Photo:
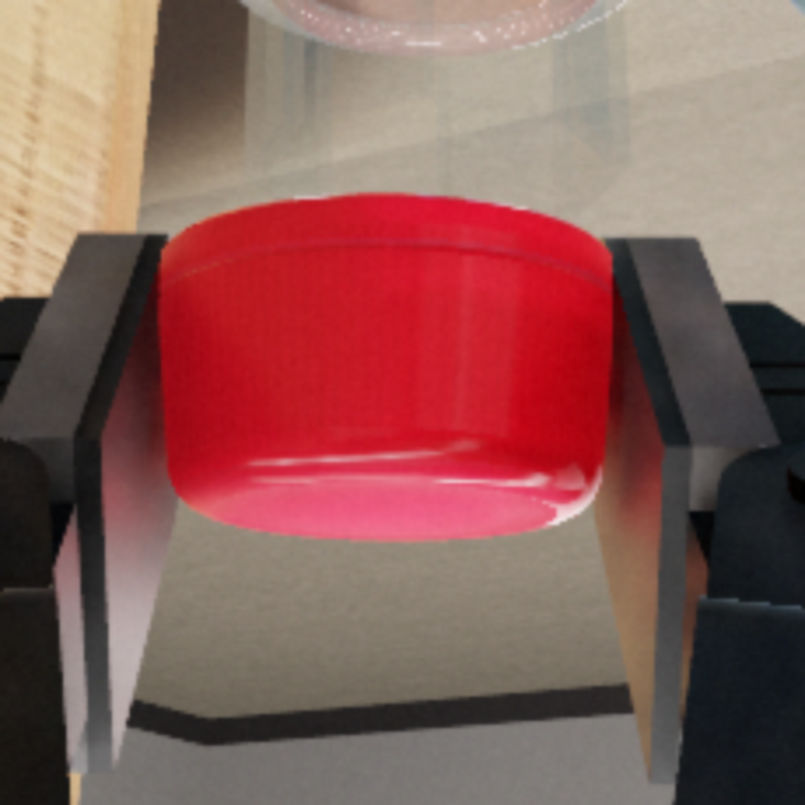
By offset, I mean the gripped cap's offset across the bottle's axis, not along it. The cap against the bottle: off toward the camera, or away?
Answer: away
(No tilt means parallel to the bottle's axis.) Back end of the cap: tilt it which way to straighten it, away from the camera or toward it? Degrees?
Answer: Toward the camera, 5°
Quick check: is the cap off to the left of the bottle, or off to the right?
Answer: It's off to the left.
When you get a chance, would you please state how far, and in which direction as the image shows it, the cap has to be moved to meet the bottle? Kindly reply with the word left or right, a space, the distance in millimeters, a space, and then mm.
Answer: right 4 mm
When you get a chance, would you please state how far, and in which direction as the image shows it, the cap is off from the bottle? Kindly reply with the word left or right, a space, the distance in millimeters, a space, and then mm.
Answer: left 4 mm
